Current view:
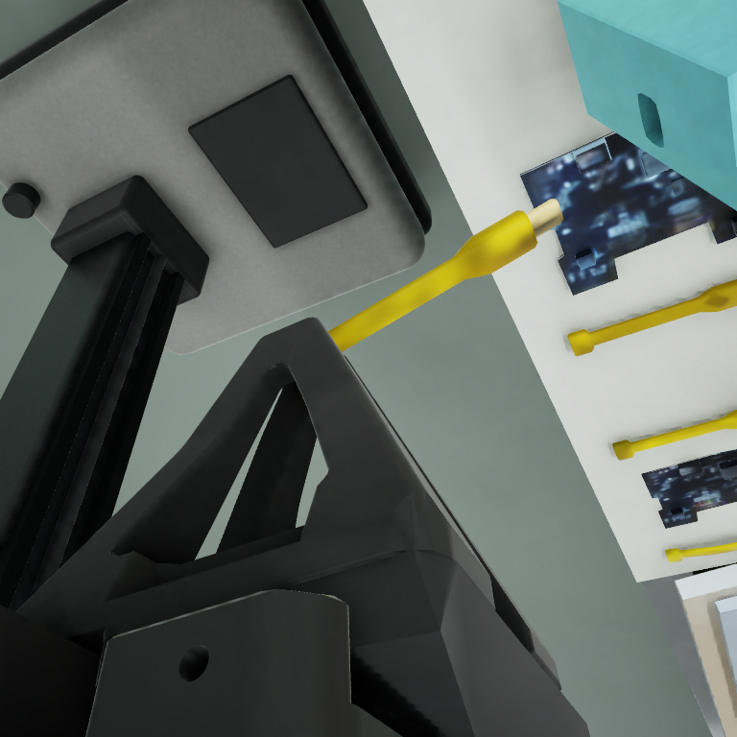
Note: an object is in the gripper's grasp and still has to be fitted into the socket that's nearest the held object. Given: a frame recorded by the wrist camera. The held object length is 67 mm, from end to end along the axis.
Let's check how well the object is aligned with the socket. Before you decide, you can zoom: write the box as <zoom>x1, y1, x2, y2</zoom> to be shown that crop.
<zoom>327, 0, 737, 410</zoom>
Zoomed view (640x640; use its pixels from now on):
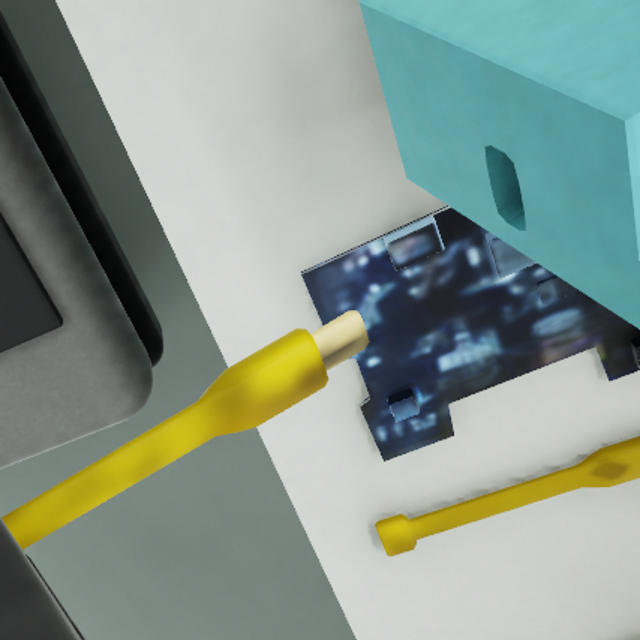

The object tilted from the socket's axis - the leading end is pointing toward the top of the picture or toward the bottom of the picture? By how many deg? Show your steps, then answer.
Leading end at (362,326)
50 mm back along its center line: (42,515)
If it were straight, that would be at (46,522)
The difference has a component of 7.7 px toward the top of the picture
At about 7.22 px/mm, that's 7.7 / 7.22 = 1.1 mm
Its rear end leans asin(1.1 / 50) = 1° that way, so its leading end points toward the bottom of the picture
Final answer: 1° down

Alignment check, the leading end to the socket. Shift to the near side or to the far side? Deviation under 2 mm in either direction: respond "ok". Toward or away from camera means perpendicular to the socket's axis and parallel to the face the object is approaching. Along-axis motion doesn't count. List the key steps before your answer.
Leading end at (362,326), socket at (505,188)
Gap along the axis ≈ 22.6 mm
Pushed straight in, it lands at (512,233)
Its miss has a component of 16.0 px to the far side
Scale that way ≈ 3.33 px/mm
Offset = 16.0 / 3.33 = 4.8 mm
Final answer: Near side

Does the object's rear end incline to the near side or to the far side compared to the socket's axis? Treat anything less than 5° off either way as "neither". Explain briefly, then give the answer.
If it were straight, the object would be seen about 76° from end-on
It's seen about 77° from end-on
Its rear end leans 77 - 76 = 1° to the far side, so its leading end points to the near side
Final answer: neither
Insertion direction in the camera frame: [0.85, -0.52, -0.10]
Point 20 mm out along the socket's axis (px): (367,275)
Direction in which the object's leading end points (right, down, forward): [0.86, -0.50, -0.11]
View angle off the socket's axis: 67°
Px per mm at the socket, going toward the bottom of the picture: 7.9
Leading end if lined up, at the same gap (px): (350,285)
